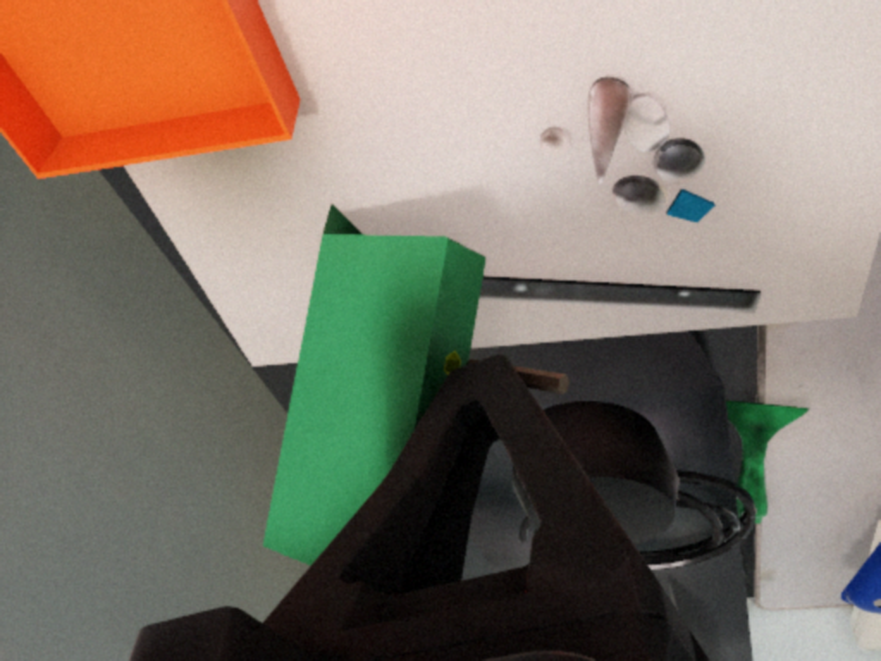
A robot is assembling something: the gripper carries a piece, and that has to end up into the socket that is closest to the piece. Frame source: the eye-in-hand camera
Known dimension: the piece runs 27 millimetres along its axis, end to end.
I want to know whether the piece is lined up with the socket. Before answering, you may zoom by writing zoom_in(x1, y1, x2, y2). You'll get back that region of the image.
zoom_in(420, 260, 600, 440)
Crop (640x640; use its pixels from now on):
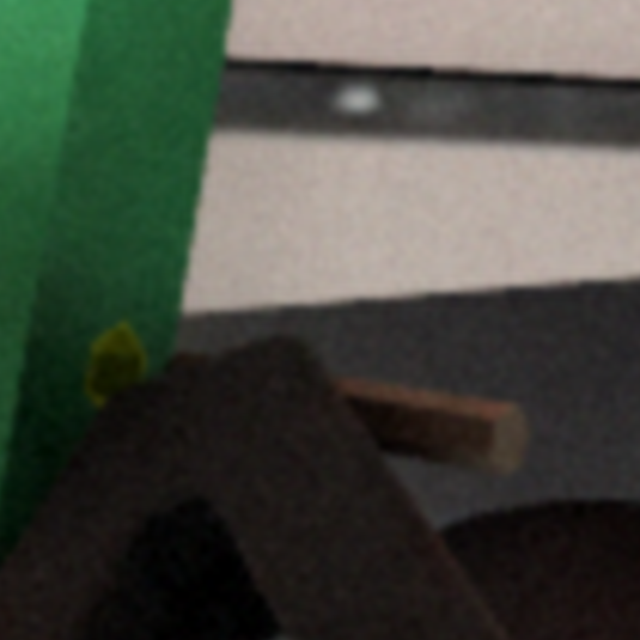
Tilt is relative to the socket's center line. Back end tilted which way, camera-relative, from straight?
Toward the camera.
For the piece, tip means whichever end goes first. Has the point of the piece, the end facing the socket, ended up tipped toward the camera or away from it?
Away from it
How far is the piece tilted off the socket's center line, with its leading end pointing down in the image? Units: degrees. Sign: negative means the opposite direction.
-1
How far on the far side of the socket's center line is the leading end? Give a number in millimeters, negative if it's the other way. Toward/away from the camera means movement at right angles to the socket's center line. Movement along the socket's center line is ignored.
4.0
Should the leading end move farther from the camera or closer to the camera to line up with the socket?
closer
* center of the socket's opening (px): (116, 370)
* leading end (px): (177, 382)
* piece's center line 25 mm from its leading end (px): (484, 436)
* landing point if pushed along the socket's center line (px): (148, 378)
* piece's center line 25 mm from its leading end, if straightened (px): (511, 431)
